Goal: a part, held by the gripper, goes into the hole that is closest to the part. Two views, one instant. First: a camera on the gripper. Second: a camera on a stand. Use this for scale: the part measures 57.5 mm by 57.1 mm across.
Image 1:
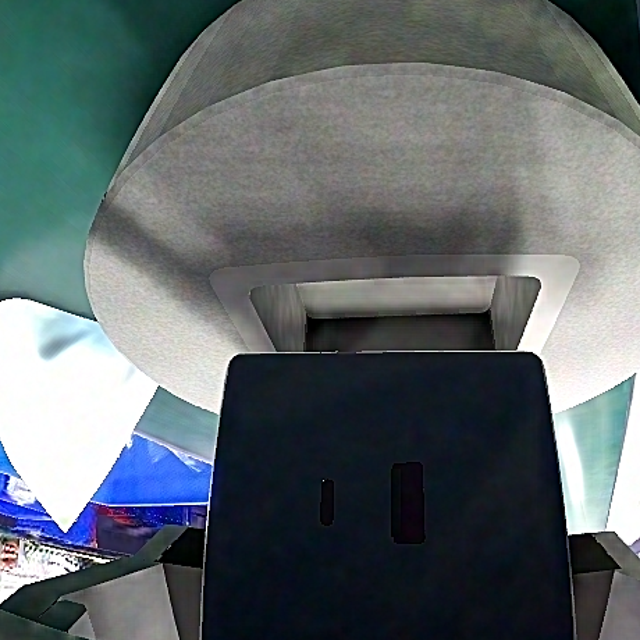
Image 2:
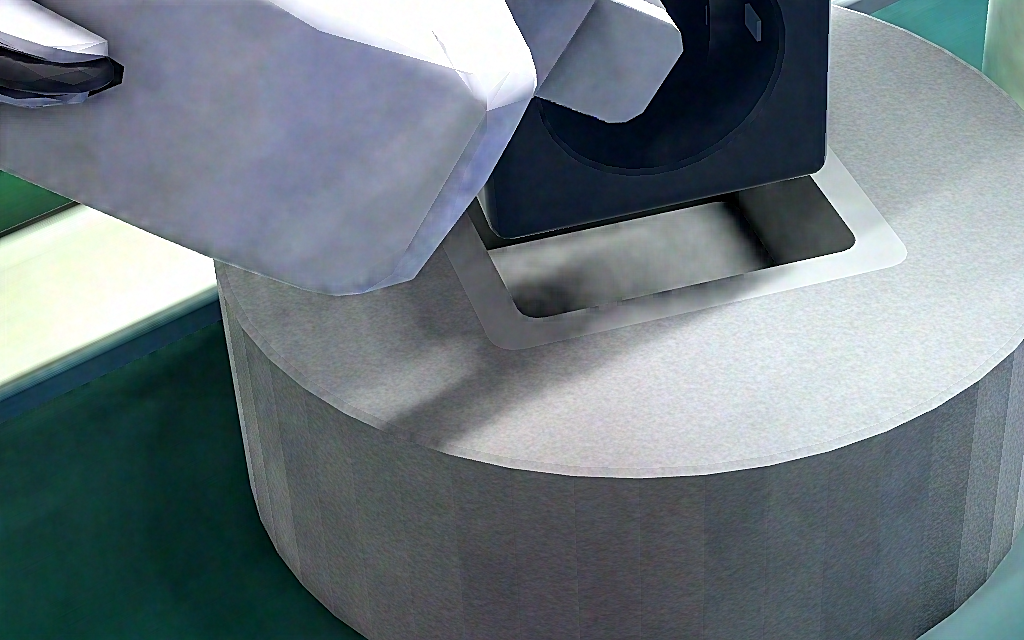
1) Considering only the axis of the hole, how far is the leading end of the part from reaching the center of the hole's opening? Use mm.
16.1 mm
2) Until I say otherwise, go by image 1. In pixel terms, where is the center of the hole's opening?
x=398, y=351
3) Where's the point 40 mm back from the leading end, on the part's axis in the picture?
x=388, y=589
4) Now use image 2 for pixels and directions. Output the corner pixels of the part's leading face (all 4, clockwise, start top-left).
x=425, y=74, x=715, y=15, x=822, y=179, x=501, y=249
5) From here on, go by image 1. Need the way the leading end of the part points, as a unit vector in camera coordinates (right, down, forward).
[-0.02, -0.87, 0.49]
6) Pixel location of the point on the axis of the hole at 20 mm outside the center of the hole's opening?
x=400, y=428
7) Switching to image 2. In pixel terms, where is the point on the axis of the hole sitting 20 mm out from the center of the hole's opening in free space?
x=634, y=92
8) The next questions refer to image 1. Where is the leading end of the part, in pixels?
x=386, y=406
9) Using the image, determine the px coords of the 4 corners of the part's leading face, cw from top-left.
x=233, y=345, x=537, y=343, x=486, y=443, x=290, y=444
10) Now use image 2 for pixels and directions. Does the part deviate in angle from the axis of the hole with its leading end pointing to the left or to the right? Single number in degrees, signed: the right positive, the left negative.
1
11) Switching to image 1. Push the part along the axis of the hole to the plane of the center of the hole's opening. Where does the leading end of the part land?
x=385, y=343
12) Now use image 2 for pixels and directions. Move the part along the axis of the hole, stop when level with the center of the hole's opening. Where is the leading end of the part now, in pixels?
x=617, y=201
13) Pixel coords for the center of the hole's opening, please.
x=636, y=187
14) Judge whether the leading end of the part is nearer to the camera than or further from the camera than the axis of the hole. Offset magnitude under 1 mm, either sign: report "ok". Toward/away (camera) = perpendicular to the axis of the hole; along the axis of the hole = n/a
nearer
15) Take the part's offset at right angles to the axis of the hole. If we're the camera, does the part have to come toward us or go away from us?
away from us
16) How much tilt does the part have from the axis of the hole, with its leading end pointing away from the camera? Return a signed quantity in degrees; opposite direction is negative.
1
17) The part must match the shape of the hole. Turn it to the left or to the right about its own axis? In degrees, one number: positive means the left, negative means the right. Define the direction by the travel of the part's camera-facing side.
-2
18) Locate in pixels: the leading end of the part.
x=615, y=124
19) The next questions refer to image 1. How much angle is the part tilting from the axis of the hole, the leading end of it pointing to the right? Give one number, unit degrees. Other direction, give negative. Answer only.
1
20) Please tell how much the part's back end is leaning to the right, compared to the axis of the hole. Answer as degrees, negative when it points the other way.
-1
